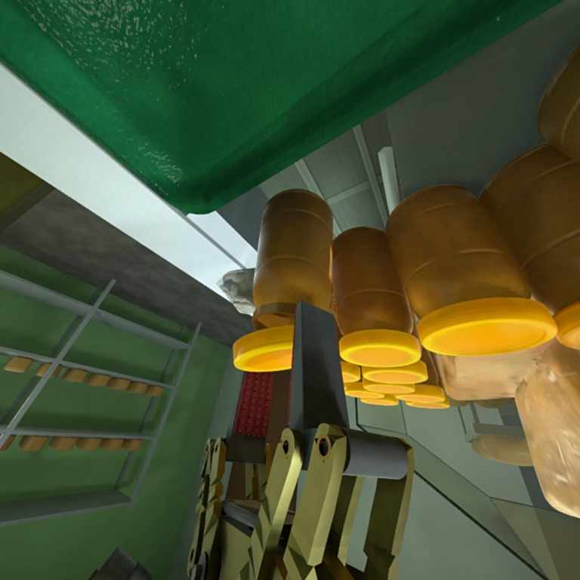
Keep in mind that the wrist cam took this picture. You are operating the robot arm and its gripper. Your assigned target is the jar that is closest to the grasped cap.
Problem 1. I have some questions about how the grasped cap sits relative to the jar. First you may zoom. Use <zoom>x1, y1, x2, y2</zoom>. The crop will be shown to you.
<zoom>200, 230, 390, 420</zoom>
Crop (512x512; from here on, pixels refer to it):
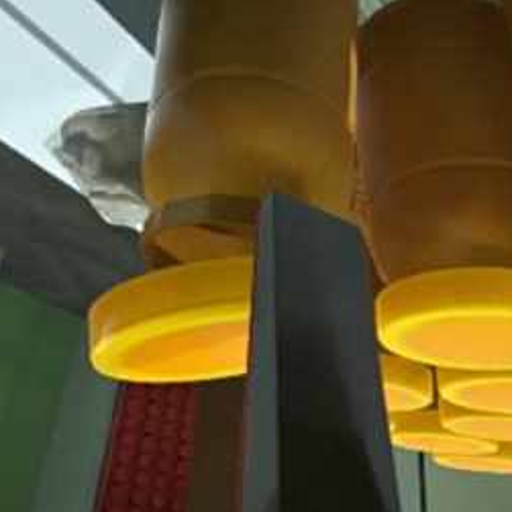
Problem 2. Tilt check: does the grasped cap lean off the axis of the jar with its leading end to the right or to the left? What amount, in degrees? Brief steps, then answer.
Leading end at (216, 305)
10 mm back along its center line: (221, 348)
If it were straight, that would be at (210, 348)
The difference has a component of 11.3 px to the right
At about 4.34 px/mm, that's 11.3 / 4.34 = 2.6 mm
Its rear end leans asin(2.6 / 10) = 15° that way, so its leading end points to the left
=> 15° left
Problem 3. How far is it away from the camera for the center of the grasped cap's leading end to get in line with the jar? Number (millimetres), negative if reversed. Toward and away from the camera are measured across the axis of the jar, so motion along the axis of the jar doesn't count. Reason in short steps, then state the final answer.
Leading end at (216, 305), jar at (238, 267)
Gap along the axis ≈ 12.7 mm
Pushed straight on, it lands at (223, 256)
Its miss has a component of 8.3 px nearer to the camera
Scale that way ≈ 1.52 px/mm
Offset = 8.3 / 1.52 = 5.5 mm
=> 5.5
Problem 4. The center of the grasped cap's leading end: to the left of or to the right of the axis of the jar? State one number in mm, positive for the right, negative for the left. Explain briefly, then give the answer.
Leading end at (216, 305), jar at (238, 267)
Gap along the axis ≈ 12.7 mm
Pushed straight on, it lands at (223, 256)
Its miss has a component of 16.1 px to the left
Scale that way ≈ 3.91 px/mm
Offset = 16.1 / 3.91 = 4.1 mm
=> -4.1
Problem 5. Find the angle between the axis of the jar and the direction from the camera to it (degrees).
68
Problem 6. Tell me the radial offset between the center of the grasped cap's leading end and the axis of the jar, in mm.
6.8
